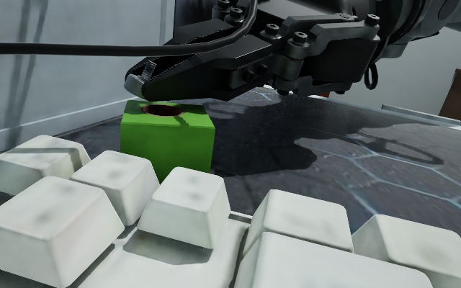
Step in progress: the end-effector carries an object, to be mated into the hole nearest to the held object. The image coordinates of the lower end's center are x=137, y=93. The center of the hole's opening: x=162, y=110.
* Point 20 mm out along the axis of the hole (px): x=165, y=56
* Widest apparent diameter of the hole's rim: 39 px
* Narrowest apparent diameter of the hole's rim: 11 px
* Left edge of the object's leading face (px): x=122, y=86
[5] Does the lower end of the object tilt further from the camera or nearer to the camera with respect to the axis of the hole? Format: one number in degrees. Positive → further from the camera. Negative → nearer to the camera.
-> -4.2
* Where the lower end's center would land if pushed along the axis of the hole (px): x=137, y=107
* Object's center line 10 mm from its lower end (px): x=149, y=69
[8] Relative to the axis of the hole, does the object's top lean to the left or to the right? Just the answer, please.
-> Right
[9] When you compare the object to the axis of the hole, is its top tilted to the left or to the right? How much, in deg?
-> Right, 22.5°
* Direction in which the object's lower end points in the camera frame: [-0.48, 0.86, 0.18]
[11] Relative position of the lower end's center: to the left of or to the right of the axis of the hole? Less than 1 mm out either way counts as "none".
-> Left
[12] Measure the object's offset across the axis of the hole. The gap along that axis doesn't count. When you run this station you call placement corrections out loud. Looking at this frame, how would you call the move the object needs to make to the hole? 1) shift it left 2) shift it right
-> 2
